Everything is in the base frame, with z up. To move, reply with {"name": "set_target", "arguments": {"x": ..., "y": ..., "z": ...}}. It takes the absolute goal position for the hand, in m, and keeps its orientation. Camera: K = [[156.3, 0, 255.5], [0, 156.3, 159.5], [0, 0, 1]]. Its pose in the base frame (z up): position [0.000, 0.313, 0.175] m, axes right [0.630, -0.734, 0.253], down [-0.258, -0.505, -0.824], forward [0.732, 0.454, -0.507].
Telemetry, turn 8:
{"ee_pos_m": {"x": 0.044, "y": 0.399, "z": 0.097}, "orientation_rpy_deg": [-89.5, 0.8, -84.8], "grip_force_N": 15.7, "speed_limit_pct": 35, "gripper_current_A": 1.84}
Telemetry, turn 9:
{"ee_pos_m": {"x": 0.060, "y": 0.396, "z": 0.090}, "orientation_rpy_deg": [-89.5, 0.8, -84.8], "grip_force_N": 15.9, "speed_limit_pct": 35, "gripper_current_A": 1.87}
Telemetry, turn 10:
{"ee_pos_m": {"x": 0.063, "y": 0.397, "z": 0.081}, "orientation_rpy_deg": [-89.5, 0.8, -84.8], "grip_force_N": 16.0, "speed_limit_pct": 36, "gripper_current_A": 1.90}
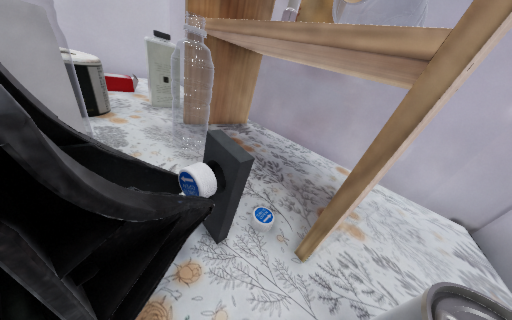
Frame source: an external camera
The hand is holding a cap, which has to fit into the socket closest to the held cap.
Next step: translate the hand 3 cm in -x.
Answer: {"name": "set_target", "arguments": {"x": 0.033, "y": 0.397, "z": 0.081}}
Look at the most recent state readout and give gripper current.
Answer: 1.90 A
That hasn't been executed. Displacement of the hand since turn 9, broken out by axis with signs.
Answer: {"x": 0.003, "y": 0.001, "z": -0.009}
